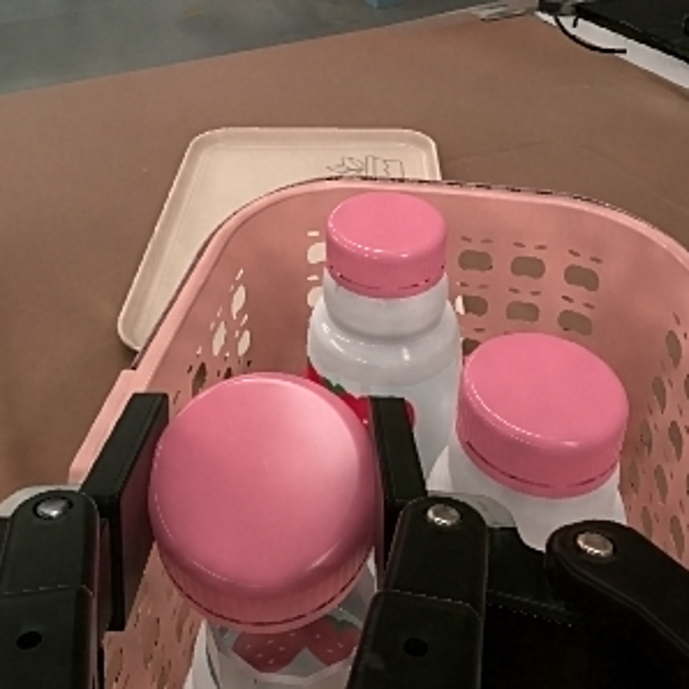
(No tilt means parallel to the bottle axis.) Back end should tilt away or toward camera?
away
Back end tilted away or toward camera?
toward
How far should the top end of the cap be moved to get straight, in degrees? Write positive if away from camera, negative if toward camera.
+14°
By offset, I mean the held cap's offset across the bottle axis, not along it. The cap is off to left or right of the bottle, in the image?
Left
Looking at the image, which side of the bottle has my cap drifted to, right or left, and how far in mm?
Left, 4 mm
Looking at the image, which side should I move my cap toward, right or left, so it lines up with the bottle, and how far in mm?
Right, 4 mm
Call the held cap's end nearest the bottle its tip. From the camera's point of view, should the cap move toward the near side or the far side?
Toward the near side.
